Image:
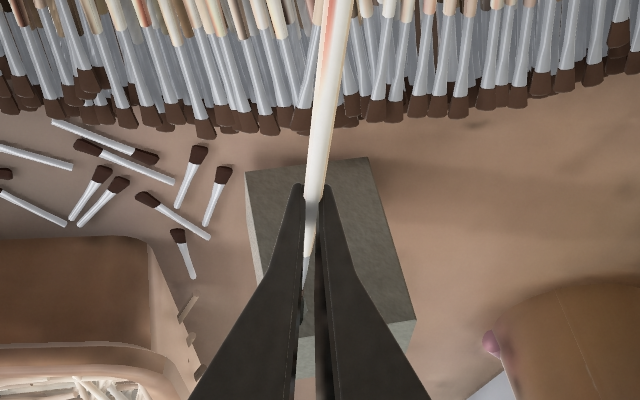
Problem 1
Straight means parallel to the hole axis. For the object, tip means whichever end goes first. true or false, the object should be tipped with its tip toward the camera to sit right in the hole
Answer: true

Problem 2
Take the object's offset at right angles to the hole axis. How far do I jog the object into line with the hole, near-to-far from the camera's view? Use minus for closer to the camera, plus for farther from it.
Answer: -3 mm

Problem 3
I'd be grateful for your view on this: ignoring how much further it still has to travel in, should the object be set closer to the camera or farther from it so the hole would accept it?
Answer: closer

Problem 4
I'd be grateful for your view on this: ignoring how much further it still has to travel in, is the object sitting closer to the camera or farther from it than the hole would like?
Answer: farther
